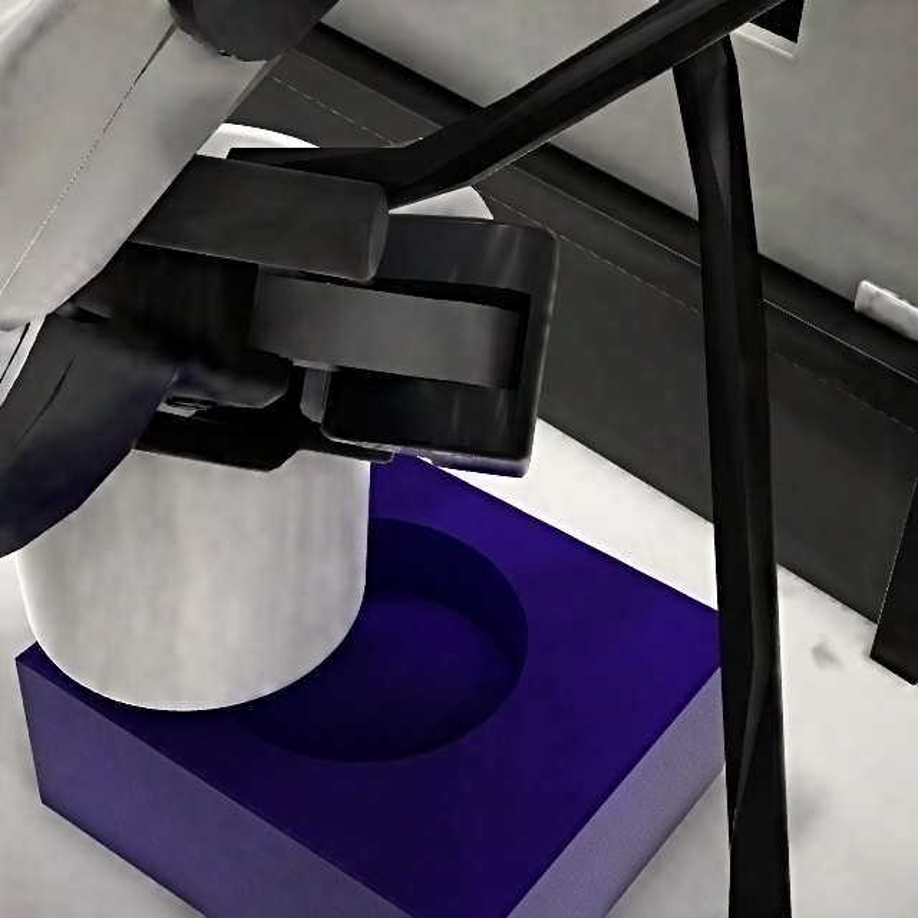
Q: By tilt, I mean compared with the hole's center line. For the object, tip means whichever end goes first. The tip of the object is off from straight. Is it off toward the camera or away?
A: toward
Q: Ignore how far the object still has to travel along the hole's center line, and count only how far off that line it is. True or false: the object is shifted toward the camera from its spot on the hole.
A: True
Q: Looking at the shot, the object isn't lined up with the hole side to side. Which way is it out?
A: Left
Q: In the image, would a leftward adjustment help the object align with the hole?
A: No
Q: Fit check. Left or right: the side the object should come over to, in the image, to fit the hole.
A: Right
